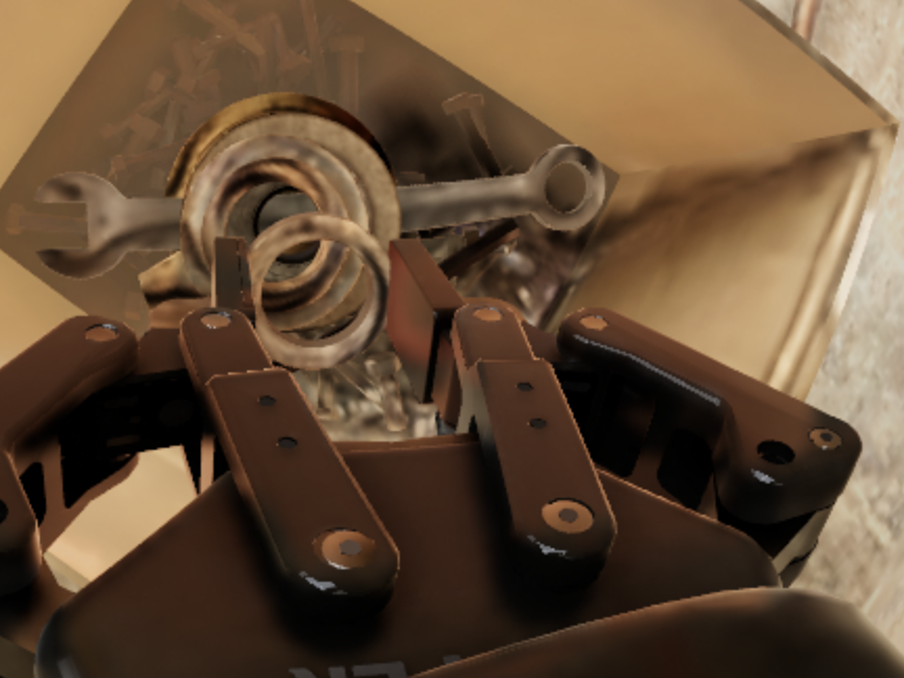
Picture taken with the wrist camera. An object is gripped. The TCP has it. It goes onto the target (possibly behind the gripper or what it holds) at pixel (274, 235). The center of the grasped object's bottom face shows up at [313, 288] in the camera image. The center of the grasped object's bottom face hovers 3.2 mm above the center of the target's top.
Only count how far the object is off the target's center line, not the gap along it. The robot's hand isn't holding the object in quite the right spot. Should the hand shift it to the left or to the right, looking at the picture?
It should shift it to the left.

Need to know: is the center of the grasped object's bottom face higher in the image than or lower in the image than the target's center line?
Lower

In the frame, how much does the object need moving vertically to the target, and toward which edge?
12.2 mm, toward the top edge

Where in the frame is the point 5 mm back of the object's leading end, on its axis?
[317, 294]

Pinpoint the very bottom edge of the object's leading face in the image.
[311, 361]

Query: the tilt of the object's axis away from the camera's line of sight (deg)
17

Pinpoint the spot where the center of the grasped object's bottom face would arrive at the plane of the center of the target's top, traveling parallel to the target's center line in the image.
[312, 287]
